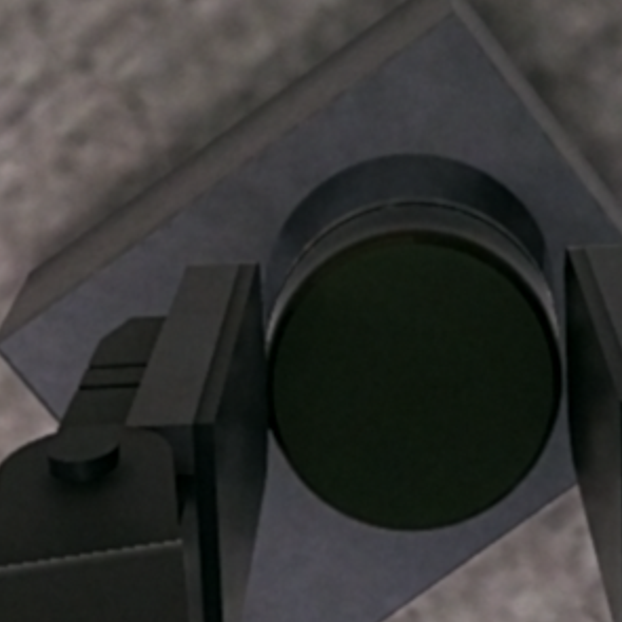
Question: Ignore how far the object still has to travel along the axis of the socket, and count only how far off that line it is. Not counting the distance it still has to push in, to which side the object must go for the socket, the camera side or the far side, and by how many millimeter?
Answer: To the far side, 3.2 mm.
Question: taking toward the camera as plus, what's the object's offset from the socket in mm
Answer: +3.2 mm
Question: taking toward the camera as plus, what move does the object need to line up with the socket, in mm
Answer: -3.2 mm
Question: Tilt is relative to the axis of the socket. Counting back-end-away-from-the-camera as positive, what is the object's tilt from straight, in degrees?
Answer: -11 degrees
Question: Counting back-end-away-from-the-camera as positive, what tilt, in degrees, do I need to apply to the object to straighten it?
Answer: 11 degrees
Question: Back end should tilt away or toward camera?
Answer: away
